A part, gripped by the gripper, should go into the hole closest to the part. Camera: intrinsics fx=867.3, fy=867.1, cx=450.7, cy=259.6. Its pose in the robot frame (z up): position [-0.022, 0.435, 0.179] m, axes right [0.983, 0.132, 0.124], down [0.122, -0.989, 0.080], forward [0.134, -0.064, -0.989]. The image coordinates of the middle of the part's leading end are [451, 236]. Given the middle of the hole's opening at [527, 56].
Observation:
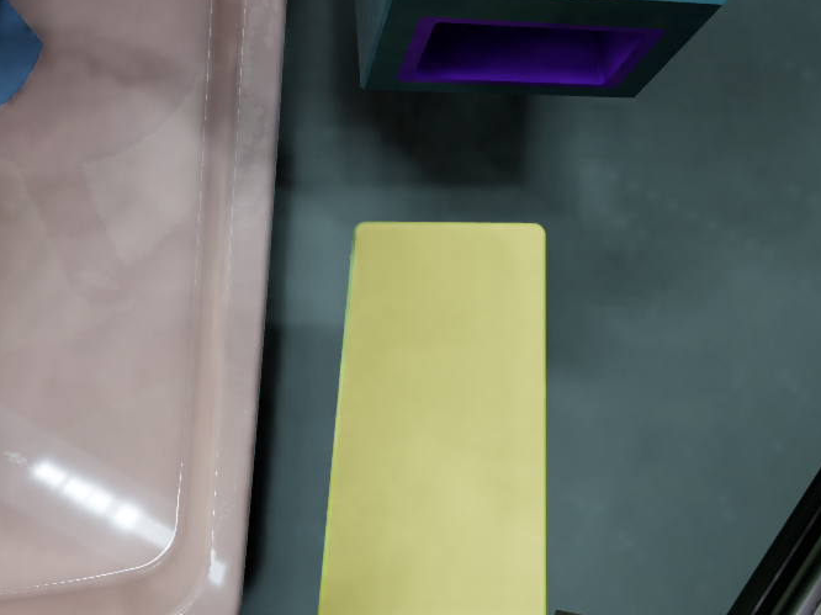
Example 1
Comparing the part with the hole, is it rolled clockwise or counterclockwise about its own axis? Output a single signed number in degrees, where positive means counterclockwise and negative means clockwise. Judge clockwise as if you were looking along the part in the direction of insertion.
17

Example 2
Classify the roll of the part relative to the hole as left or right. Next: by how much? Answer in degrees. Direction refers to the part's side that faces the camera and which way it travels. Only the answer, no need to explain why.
Left, 17°

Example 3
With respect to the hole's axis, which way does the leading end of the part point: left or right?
Right

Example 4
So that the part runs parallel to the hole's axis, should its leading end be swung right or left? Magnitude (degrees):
Left, 7°

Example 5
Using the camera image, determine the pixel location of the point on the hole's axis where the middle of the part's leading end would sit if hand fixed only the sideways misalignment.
[548, 228]

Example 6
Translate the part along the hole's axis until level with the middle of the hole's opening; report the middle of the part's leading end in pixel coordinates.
[434, 61]

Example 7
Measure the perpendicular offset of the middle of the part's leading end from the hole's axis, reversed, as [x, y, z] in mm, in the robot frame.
[13.0, 2.7, 0.7]

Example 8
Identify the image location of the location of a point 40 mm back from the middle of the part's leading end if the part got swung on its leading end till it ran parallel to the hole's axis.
[480, 548]

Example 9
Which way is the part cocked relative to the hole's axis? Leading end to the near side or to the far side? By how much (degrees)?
Far side, 7°

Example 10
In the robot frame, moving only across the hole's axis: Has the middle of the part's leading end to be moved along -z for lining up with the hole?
No

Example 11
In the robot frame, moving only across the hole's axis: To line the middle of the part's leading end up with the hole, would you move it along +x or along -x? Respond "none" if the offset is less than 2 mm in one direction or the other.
+x

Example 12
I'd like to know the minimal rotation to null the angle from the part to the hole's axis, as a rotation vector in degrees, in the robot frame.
[5, 4, 8]

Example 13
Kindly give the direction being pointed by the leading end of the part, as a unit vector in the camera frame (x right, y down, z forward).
[0.04, -0.92, 0.38]

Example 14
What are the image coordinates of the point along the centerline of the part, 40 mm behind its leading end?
[437, 549]

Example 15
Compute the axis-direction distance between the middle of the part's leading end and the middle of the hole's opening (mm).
26.1 mm

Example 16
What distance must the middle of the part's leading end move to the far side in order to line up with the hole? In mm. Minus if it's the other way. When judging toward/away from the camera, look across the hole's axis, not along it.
1.7

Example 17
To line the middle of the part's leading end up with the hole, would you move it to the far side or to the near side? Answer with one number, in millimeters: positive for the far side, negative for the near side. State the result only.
1.7
